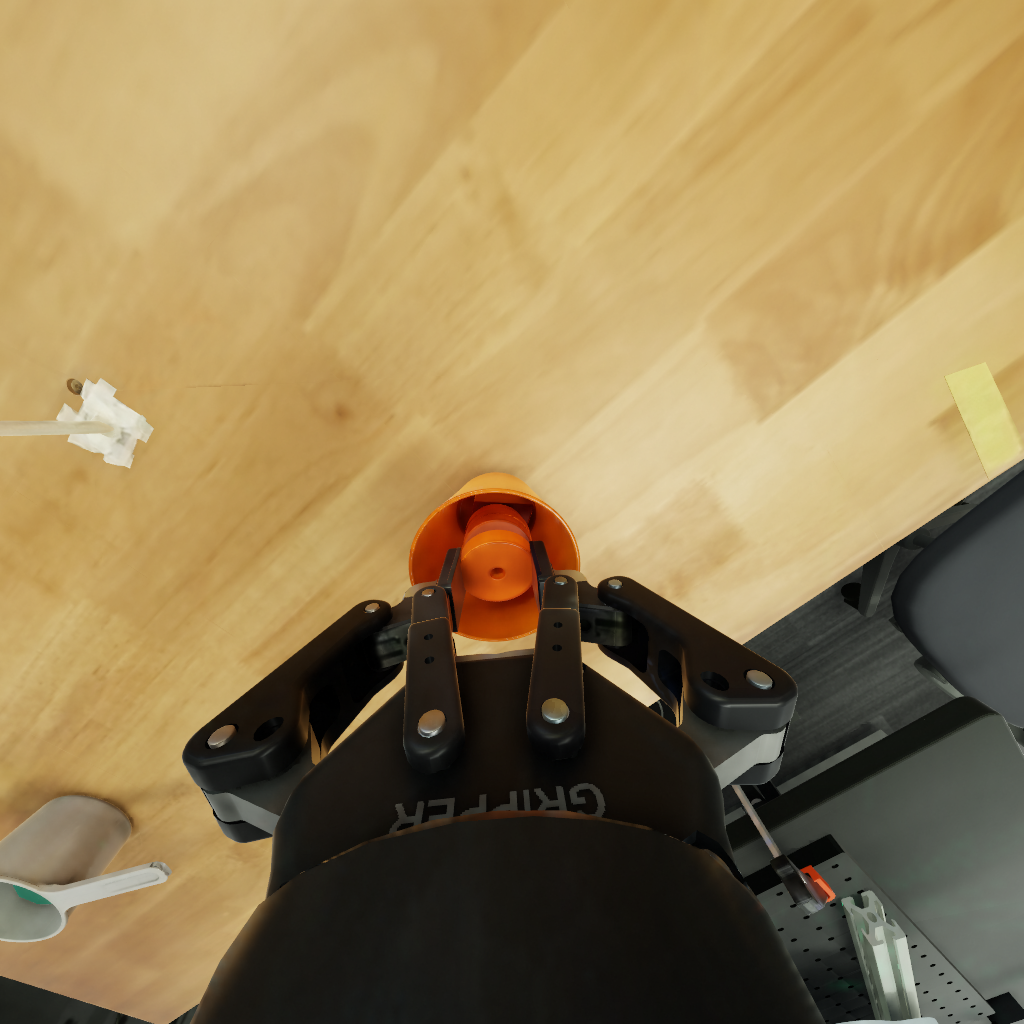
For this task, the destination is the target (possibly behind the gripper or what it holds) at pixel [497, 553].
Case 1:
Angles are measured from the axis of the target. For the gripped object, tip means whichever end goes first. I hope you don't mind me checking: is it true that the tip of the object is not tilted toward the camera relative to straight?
No

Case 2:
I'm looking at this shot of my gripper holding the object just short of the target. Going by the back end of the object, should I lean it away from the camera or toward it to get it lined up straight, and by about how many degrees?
Toward the camera, 12.3°

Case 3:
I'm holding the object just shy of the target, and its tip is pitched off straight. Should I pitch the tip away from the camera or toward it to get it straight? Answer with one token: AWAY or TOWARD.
AWAY
